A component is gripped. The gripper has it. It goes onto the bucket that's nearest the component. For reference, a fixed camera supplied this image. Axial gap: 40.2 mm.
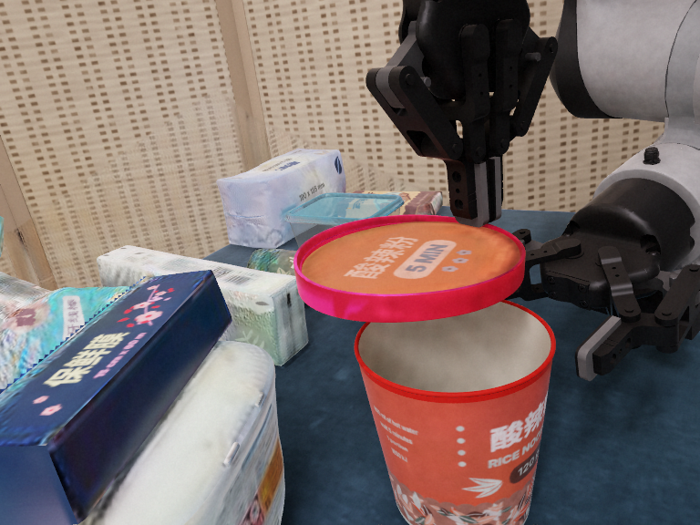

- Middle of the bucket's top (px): (451, 335)
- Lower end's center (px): (407, 273)
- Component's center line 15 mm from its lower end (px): (405, 247)
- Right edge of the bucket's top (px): (554, 329)
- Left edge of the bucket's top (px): (352, 341)
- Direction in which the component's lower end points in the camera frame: [0.13, 0.92, 0.36]
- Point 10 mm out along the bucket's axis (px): (450, 320)
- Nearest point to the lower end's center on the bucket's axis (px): (446, 270)
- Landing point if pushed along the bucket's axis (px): (413, 338)
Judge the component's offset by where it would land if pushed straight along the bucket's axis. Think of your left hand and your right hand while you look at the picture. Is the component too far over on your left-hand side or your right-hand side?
It's too far over on the left-hand side.
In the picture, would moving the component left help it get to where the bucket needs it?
No
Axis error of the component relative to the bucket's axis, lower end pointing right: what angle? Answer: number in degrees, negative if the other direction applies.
1
